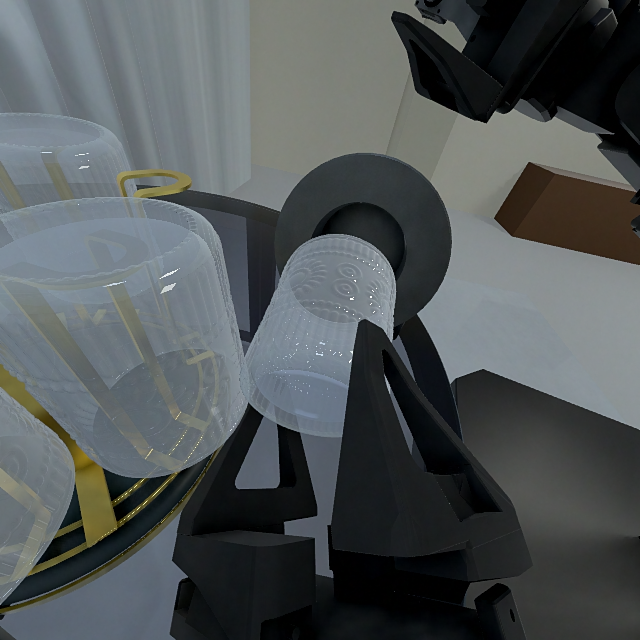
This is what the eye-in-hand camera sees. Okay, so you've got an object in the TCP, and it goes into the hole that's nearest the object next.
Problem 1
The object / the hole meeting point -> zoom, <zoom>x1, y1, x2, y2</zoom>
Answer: <zoom>200, 110, 560, 470</zoom>
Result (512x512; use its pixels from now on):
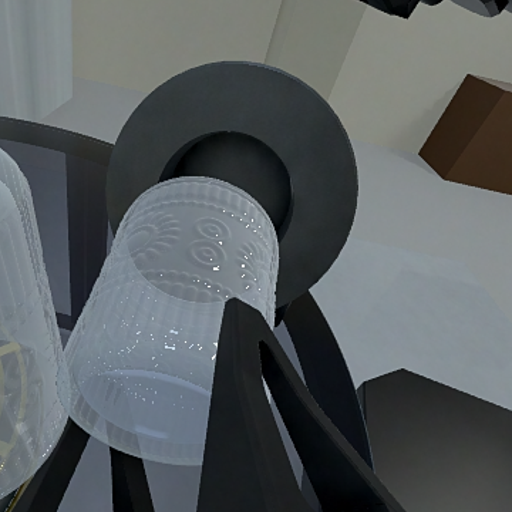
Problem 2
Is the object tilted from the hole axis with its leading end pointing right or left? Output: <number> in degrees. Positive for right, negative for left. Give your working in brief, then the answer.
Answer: Leading end at [197, 249]
50 mm back along its center line: [179, 319]
If it were straight, that would be at [173, 284]
The difference has a component of 4.8 px right
At about 2.45 px/mm, that's 4.8 / 2.45 = 2.0 mm
Its rear end leans asin(2.0 / 50) = 2° that way, so its leading end points left
Final answer: -2
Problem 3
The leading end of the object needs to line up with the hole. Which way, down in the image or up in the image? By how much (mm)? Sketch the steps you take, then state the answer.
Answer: Leading end at [197, 249], hole at [221, 206]
Gap along the axis ≈ 46.4 mm
Pushed straight in, it lands at [210, 228]
Its miss has a component of 22.5 px down in the image
Scale that way ≈ 1.65 px/mm
Offset = 22.5 / 1.65 = 13.6 mm
Final answer: up, 13.6 mm
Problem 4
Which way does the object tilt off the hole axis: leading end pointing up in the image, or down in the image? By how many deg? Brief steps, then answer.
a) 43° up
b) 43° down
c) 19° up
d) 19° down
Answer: Leading end at [197, 249]
50 mm back along its center line: [179, 319]
If it were straight, that would be at [173, 284]
The difference has a component of 37.5 px down in the image
At about 2.28 px/mm, that's 37.5 / 2.28 = 16.4 mm
Its rear end leans asin(16.4 / 50) = 19° that way, so its leading end points up in the image
Final answer: c
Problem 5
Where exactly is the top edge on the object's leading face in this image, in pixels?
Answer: [195, 175]
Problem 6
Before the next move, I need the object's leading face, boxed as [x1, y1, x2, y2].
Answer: [122, 175, 277, 305]
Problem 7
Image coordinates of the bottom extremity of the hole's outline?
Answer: [217, 271]
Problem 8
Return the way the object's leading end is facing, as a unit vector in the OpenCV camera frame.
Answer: [0.19, -0.68, 0.71]
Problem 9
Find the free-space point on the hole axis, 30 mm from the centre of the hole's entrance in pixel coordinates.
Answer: [214, 216]
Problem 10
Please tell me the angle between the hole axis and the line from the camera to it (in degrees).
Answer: 12°
